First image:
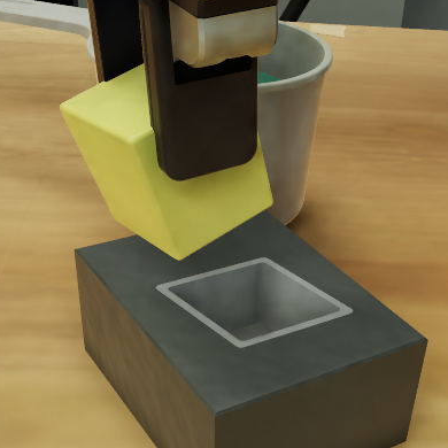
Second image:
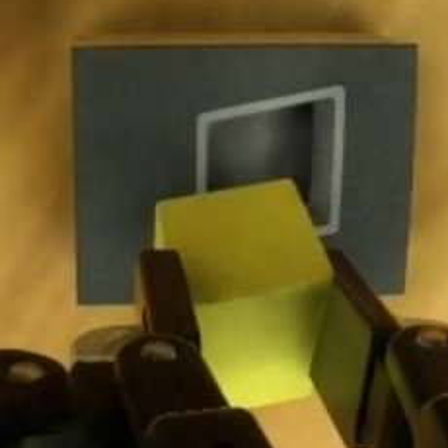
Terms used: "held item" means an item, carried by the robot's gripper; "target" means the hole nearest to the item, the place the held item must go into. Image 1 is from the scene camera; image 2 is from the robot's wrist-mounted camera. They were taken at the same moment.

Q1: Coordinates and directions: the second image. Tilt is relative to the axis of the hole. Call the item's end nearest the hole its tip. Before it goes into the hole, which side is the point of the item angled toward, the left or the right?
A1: It's angled toward the left.
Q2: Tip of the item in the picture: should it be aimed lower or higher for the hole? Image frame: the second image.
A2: lower
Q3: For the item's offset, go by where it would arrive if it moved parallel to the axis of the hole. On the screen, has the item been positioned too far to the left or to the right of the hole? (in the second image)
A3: It has been positioned too far to the left.
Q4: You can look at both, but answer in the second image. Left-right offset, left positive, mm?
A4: 14 mm
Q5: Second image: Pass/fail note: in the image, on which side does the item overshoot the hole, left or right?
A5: Left
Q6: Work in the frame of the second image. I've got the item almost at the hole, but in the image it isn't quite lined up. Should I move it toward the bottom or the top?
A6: top
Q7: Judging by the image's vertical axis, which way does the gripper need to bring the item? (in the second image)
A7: Up
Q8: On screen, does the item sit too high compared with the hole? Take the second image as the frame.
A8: No
